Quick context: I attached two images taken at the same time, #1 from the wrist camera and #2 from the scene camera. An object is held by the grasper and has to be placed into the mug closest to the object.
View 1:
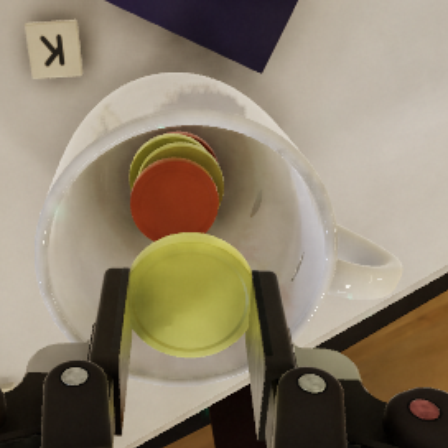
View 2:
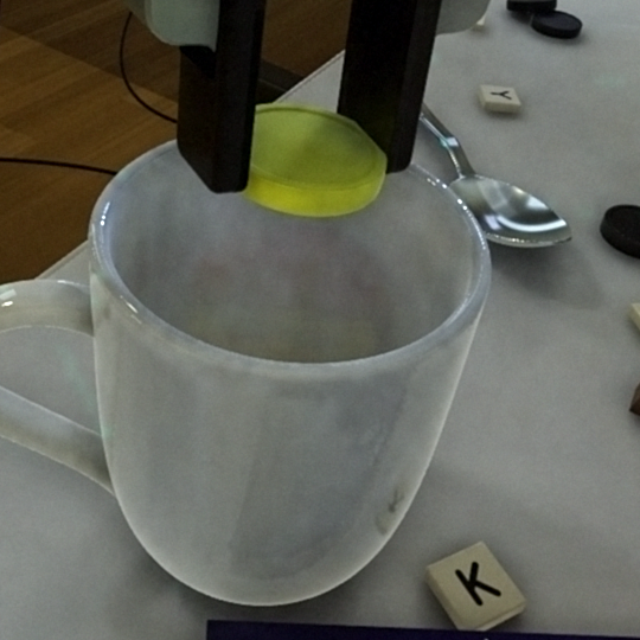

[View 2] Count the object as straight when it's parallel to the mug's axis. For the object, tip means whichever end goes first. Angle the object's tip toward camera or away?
away
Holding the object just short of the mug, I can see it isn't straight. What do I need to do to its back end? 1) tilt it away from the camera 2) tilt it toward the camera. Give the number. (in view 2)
2
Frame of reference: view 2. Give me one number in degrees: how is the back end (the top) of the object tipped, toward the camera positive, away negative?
-2°
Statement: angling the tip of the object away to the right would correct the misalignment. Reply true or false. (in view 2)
true
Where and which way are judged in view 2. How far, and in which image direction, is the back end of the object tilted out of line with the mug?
3° to the right
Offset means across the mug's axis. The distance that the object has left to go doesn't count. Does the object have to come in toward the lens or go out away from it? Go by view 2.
in
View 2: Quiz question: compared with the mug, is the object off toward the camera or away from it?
Away from it
